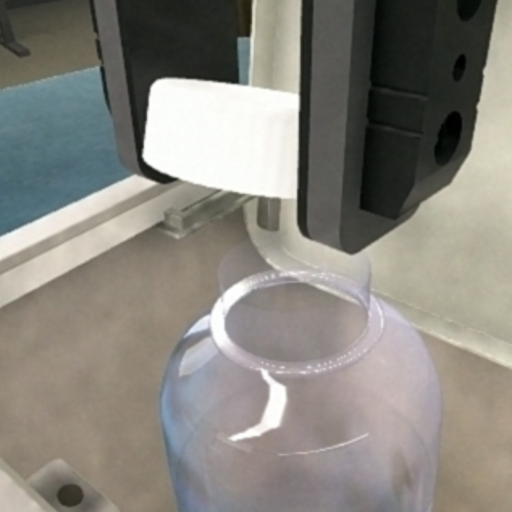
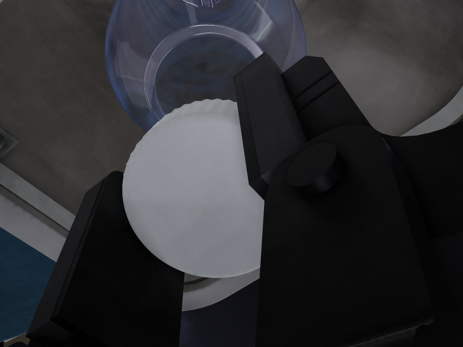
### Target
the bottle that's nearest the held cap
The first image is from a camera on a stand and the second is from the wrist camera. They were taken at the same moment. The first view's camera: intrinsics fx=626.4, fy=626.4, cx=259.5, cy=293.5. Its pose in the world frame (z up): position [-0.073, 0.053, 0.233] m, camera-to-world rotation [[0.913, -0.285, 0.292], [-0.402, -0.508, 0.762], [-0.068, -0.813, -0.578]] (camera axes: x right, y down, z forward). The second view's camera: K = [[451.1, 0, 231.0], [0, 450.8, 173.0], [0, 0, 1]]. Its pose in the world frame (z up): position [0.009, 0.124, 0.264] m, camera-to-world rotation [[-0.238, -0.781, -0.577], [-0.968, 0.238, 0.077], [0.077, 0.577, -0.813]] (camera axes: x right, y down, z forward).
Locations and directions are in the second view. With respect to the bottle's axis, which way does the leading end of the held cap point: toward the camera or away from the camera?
Away
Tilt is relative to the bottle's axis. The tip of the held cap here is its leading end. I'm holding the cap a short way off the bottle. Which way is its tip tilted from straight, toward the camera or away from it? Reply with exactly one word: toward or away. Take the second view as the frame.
away
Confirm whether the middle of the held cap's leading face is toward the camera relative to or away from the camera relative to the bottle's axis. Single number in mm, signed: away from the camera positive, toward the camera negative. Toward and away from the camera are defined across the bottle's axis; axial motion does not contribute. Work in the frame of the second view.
6.0
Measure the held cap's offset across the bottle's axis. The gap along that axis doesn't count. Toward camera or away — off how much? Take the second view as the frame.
6.0 mm away from the camera.
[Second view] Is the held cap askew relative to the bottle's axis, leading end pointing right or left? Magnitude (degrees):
Right, 10°
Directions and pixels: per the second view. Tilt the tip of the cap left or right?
Left
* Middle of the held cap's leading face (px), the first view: x=250, y=171
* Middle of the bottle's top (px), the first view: x=295, y=313
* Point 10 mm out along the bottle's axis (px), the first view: x=293, y=265
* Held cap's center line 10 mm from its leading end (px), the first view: x=260, y=101
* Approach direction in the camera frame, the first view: [0.07, 0.81, 0.58]
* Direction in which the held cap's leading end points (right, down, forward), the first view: [-0.15, 0.92, 0.36]
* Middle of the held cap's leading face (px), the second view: x=218, y=179
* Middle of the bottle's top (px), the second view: x=209, y=89
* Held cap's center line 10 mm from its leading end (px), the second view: x=209, y=201
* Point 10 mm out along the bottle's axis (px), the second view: x=210, y=108
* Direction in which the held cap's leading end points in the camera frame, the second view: [0.12, -0.35, 0.93]
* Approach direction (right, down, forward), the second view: [-0.08, -0.58, 0.81]
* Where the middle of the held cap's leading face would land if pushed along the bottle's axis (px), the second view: x=212, y=111
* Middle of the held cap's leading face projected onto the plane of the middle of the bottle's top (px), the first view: x=263, y=320
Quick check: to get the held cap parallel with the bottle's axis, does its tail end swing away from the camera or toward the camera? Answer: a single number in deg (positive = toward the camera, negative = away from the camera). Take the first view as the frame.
14
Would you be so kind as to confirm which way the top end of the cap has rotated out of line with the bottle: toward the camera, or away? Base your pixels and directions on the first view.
Away
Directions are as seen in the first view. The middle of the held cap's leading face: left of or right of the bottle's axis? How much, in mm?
Left, 5.8 mm
